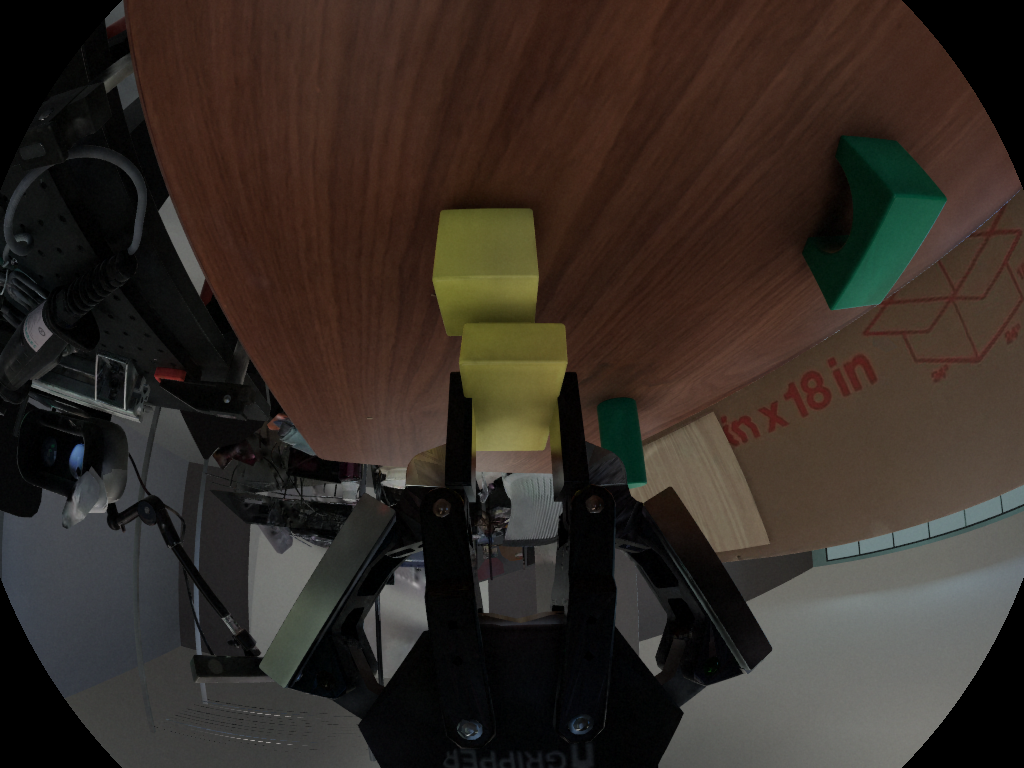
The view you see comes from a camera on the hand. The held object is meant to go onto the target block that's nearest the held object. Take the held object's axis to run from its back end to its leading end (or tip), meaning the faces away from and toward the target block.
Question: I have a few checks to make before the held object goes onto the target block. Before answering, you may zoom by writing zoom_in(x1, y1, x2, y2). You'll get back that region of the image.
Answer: zoom_in(380, 260, 590, 470)
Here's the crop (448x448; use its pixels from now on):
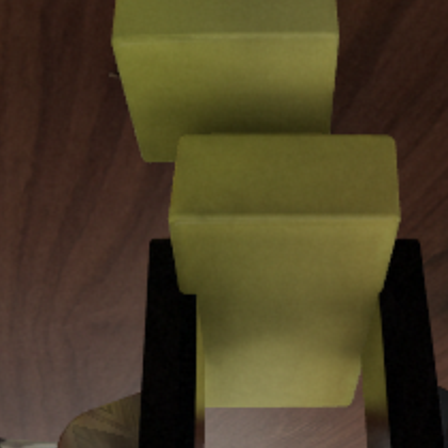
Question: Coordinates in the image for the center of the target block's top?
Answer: [230, 108]
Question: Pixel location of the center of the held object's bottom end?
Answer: [281, 254]
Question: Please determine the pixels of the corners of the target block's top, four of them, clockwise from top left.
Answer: [108, 43], [345, 37], [328, 163], [139, 166]
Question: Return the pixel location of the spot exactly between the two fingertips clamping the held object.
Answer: [282, 267]
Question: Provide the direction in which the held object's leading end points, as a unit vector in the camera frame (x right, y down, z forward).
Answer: [-0.02, -0.85, 0.53]
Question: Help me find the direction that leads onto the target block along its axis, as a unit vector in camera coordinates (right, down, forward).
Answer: [-0.03, -0.91, 0.41]
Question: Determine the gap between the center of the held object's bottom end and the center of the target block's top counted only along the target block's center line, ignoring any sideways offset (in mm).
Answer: 9.0
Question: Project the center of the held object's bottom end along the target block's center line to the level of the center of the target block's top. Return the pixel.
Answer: [279, 205]
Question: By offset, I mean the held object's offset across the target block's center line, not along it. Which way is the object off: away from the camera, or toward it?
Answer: away
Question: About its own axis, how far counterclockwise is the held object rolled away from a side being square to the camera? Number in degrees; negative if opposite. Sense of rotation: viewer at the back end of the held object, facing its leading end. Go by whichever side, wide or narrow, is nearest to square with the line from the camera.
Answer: -2
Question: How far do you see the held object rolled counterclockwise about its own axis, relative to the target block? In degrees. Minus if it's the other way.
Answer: 0
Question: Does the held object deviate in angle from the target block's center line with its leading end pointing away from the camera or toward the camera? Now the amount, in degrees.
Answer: 8 deg away
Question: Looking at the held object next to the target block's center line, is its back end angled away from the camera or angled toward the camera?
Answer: Toward
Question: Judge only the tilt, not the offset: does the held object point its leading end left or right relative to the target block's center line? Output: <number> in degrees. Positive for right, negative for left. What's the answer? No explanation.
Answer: +1
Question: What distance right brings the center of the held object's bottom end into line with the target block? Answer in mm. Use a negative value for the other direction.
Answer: -7.2
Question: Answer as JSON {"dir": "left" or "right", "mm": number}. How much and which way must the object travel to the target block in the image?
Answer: {"dir": "left", "mm": 7.2}
